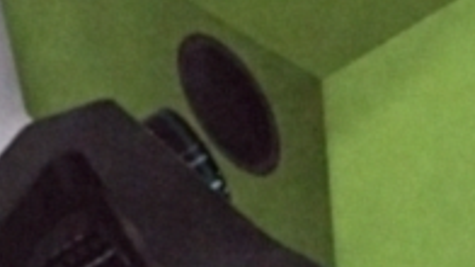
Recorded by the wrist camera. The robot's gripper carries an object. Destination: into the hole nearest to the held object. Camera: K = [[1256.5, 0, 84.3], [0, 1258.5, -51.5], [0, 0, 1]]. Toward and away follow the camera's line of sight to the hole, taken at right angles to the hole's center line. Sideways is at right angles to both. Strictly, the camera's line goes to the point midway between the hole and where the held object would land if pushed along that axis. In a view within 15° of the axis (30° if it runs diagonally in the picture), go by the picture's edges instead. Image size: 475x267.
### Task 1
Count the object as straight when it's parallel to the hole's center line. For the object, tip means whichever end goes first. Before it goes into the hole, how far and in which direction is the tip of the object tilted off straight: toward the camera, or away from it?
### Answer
11° toward the camera

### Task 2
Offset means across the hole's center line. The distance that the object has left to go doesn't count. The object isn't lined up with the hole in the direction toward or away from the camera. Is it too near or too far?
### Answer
Too near

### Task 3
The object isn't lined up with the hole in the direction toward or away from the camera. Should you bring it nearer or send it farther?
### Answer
Farther

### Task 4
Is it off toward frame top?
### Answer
No

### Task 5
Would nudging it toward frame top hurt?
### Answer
No

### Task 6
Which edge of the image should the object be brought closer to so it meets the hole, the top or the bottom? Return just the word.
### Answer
top
